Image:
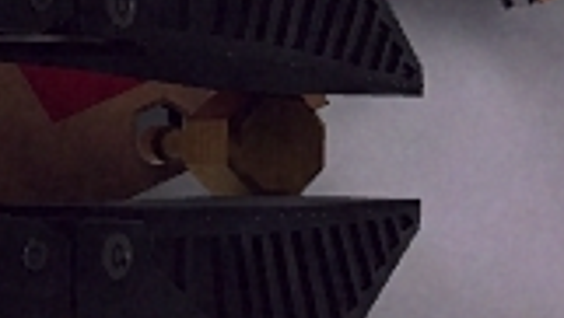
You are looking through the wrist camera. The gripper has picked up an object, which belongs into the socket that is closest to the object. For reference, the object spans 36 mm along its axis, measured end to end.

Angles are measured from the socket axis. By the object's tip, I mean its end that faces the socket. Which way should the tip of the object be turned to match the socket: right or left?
Right

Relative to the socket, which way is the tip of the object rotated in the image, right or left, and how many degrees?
Left, 26 degrees

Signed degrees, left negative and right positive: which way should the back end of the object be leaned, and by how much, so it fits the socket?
-26°

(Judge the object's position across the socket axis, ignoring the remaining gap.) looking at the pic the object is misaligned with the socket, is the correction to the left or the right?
to the right

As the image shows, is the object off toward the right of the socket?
No

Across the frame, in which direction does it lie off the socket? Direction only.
left

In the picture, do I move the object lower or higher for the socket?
Move it higher in the picture.
